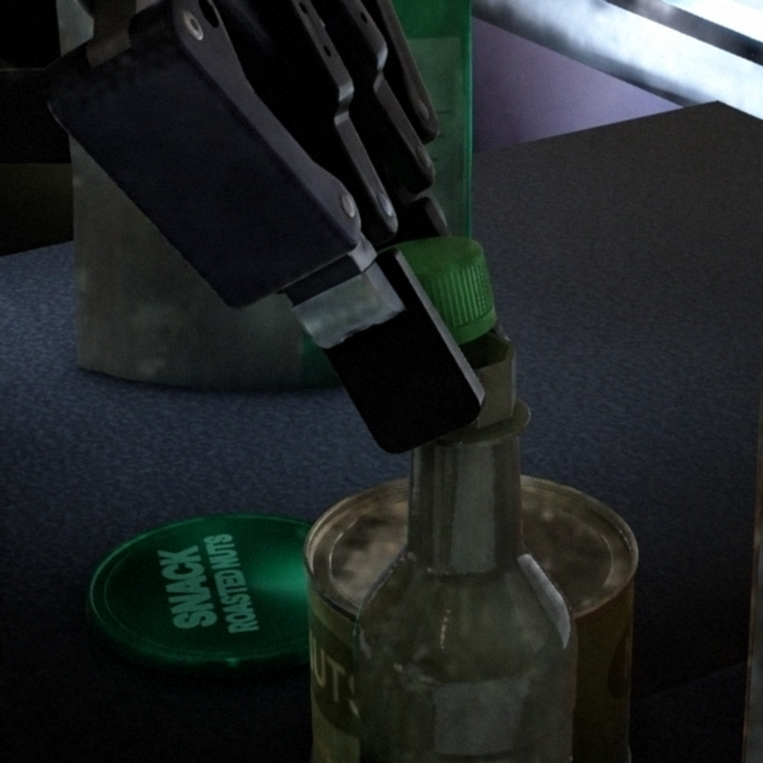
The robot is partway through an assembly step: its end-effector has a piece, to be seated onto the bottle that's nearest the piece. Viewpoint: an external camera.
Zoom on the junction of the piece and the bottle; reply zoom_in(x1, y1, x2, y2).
zoom_in(270, 190, 570, 490)
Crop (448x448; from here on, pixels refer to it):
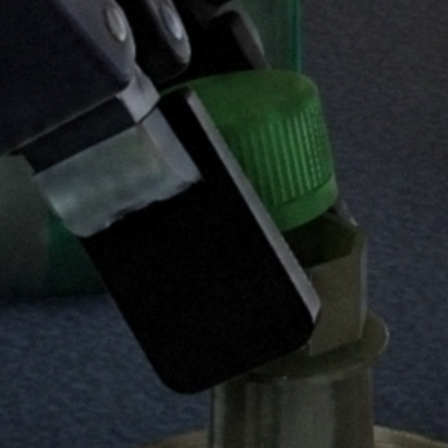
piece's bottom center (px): (240, 211)
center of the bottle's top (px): (289, 240)
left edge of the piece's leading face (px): (144, 228)
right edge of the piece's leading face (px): (338, 194)
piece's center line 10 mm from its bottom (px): (226, 140)
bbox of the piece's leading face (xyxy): [144, 176, 338, 247]
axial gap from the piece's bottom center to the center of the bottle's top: 3.4 mm
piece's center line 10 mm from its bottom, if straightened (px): (240, 141)
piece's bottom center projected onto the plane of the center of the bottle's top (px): (241, 234)
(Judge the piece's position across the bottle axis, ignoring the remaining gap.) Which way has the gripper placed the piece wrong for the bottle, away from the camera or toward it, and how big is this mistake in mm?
Away from the camera, 1.9 mm.
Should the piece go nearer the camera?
Yes
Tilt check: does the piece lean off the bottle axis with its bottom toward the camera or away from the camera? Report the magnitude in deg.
6° toward
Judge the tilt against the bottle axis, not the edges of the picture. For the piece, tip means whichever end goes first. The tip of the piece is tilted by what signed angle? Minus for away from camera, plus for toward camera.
+6°
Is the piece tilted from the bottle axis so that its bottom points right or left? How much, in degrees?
10° right
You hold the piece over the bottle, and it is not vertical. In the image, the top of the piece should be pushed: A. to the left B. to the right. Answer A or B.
B
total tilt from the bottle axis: 12°
